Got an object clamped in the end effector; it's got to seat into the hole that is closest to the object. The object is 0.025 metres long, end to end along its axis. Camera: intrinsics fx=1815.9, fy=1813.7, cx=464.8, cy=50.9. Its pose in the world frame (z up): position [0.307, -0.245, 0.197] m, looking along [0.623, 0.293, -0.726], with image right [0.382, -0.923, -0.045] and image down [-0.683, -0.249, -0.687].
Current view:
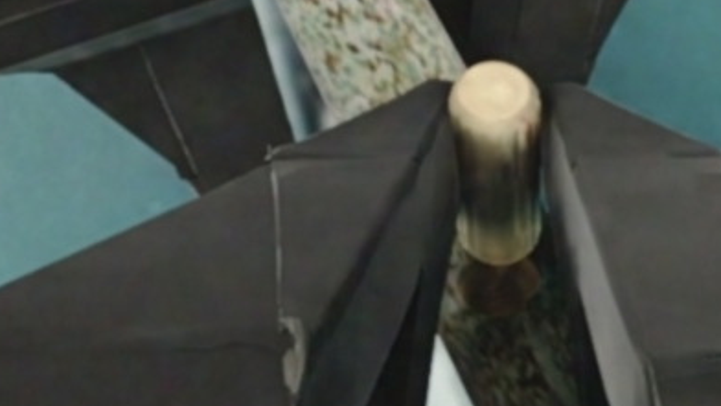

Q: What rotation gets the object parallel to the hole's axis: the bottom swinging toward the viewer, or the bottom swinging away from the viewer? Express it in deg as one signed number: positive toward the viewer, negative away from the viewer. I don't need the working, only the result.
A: 5.8

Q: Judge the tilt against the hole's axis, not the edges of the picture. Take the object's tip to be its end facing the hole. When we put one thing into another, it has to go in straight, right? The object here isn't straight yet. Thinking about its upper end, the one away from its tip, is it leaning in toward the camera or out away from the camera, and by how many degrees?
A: In toward the camera, 5.8 degrees.

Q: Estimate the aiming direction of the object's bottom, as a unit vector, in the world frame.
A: [0.09, 0.05, -0.99]

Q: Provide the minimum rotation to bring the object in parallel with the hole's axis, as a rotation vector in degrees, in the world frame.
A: [-3, 5, 0]

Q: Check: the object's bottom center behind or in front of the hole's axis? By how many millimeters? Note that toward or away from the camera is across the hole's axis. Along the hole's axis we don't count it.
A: 3.1 mm behind

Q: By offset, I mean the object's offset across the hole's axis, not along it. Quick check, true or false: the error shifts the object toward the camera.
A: False

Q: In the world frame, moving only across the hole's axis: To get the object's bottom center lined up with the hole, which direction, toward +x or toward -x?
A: -x

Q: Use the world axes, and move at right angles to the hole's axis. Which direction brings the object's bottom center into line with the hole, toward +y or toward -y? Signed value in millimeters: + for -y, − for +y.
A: 1.2

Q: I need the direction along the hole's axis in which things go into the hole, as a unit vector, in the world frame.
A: [0.00, 0.00, -1.00]

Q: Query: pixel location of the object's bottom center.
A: (499, 238)

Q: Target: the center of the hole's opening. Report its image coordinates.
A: (500, 281)

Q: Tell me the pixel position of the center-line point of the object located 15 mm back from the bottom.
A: (496, 151)

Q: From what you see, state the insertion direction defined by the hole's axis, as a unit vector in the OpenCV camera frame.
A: [0.05, 0.69, 0.73]

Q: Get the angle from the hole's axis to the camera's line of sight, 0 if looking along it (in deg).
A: 36.2

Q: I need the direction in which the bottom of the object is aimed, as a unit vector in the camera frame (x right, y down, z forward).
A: [0.03, 0.61, 0.79]

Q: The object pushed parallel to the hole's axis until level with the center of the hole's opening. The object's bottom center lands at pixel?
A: (500, 255)
